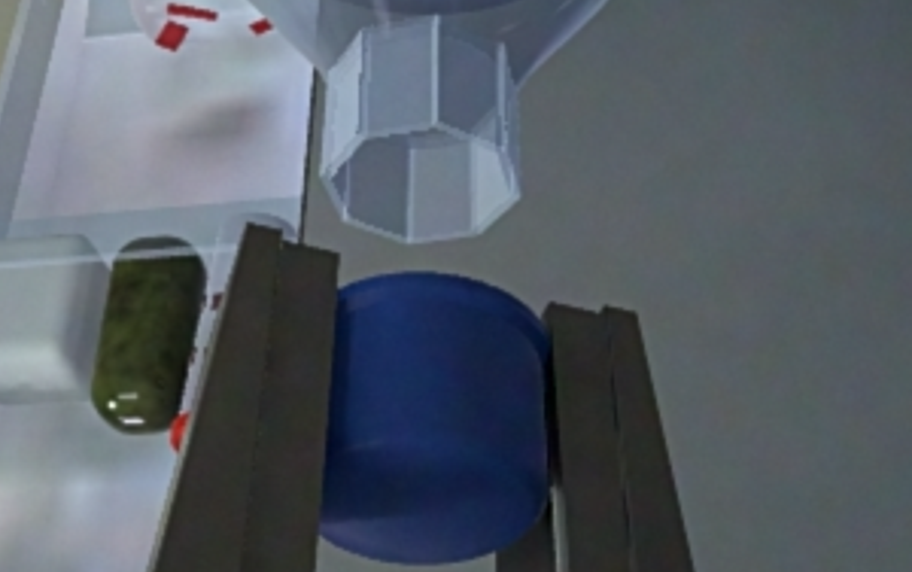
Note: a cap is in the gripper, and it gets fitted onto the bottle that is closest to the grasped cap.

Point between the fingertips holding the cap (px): (420, 331)
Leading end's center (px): (420, 356)
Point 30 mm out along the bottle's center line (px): (417, 379)
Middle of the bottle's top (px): (421, 187)
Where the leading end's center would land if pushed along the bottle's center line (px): (423, 204)
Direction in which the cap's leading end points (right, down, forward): [0.04, -0.78, 0.63]

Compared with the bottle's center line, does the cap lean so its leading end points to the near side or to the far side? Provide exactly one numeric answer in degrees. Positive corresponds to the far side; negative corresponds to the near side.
7.6

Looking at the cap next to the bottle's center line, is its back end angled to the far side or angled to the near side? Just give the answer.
Near side
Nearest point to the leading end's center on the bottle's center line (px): (418, 341)
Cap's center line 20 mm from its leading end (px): (418, 490)

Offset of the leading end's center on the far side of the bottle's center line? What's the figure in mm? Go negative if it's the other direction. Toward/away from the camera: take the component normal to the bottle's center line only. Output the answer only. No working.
3.9
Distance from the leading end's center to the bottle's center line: 3.9 mm
